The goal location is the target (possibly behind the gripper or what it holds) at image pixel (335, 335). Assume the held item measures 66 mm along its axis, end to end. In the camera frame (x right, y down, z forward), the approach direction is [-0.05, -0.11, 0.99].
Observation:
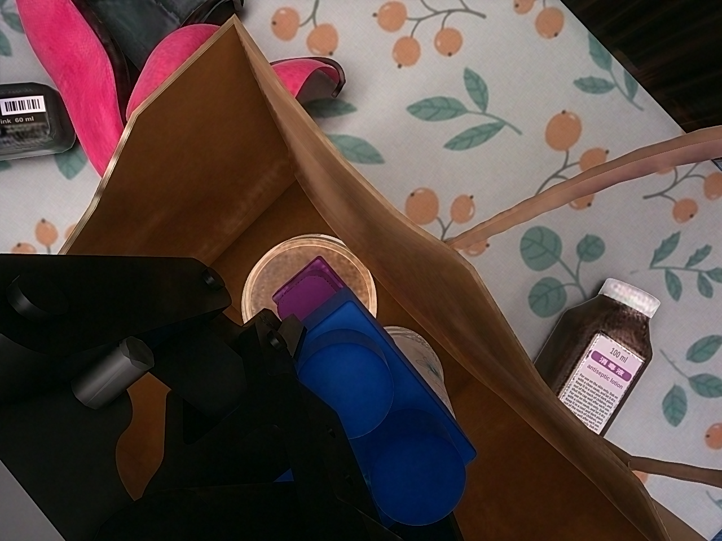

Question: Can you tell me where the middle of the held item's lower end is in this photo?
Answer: (334, 401)
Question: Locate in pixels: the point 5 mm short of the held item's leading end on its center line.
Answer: (334, 406)
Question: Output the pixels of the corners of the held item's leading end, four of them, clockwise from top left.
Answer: (213, 391), (346, 284), (449, 410), (322, 513)
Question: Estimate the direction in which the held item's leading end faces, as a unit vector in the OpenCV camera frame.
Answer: [-0.07, -0.08, 0.99]
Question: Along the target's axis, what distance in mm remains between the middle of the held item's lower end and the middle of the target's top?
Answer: Unclear from nearly end-on: about 21 to 43 mm. A look from the side would help.
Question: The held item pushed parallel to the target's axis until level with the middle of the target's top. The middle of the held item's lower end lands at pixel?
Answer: (334, 368)
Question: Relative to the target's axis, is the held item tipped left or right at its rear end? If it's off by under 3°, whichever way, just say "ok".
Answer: ok
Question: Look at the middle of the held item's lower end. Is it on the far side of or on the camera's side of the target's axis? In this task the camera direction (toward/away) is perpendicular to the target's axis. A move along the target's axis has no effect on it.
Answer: far side
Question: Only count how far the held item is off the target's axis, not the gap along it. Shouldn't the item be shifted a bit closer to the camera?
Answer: Yes
